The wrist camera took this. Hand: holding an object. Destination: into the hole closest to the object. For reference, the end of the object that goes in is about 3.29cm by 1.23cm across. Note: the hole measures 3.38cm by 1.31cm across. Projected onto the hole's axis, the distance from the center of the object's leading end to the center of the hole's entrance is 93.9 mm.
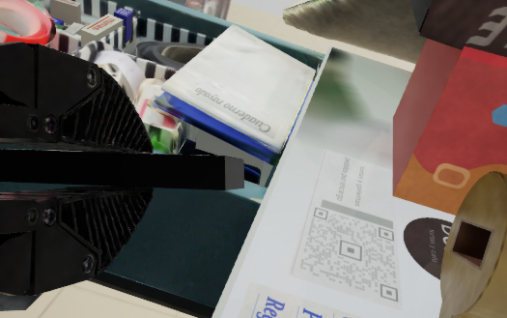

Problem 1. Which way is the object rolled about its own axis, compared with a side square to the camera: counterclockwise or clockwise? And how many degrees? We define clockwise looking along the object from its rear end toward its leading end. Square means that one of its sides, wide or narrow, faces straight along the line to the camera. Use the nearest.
0°

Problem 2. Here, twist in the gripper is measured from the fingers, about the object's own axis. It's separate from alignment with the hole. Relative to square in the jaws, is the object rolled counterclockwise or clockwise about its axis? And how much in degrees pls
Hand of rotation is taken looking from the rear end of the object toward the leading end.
0°

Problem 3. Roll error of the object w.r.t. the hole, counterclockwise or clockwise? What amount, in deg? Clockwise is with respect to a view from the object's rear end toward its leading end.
0°

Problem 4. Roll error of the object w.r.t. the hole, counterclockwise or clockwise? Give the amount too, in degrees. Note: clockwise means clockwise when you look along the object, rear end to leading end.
0°

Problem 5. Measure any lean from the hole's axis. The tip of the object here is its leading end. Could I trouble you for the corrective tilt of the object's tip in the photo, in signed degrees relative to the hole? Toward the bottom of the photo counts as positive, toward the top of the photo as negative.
+15°

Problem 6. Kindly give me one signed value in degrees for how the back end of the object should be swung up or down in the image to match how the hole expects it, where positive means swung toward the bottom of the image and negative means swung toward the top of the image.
-15°

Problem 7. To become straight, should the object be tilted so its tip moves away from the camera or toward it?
It should be tilted so its tip moves away from the camera.

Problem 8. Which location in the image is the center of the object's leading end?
x=237, y=173

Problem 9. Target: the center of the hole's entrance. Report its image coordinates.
x=470, y=242

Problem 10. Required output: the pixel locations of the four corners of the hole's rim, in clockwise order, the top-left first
x=461, y=221, x=491, y=231, x=479, y=267, x=452, y=250

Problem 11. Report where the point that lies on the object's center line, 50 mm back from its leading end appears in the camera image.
x=112, y=169

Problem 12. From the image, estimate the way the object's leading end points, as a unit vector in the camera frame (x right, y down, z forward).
[1.00, 0.03, -0.08]

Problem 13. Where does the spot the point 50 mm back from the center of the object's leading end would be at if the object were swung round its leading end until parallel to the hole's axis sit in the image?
x=114, y=134

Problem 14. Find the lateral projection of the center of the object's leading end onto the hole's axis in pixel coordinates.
x=239, y=169

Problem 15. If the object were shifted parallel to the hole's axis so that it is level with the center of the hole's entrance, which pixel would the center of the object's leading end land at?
x=470, y=246

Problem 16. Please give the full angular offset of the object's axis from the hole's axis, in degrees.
16°
